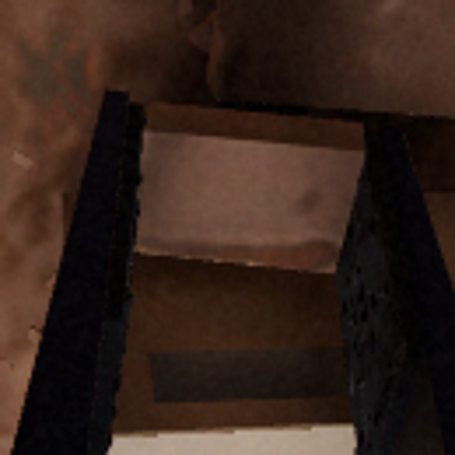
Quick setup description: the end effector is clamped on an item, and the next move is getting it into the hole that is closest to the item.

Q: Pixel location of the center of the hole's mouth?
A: x=268, y=373

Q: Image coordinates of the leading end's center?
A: x=233, y=250

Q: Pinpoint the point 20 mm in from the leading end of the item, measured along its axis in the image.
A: x=245, y=145

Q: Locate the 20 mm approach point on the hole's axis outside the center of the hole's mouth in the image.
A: x=281, y=275

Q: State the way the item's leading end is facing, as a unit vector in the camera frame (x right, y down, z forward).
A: [-0.15, 0.79, 0.60]

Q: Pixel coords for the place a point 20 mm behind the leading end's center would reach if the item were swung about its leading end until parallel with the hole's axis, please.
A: x=244, y=143

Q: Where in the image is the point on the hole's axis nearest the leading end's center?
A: x=280, y=286

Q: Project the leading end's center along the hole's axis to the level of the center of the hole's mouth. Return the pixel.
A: x=224, y=336

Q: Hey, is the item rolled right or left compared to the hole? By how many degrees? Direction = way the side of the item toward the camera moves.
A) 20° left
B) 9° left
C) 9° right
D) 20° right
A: B

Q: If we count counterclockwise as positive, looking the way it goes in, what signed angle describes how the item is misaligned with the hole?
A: -9°

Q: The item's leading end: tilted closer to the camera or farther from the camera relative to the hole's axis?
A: Farther

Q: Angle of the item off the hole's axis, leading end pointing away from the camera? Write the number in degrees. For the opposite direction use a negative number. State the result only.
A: +2

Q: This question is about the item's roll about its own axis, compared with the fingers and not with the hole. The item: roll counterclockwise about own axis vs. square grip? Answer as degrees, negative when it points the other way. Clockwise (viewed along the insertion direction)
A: -2

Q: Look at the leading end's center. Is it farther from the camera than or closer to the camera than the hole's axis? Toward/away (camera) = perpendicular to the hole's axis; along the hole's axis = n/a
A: Farther
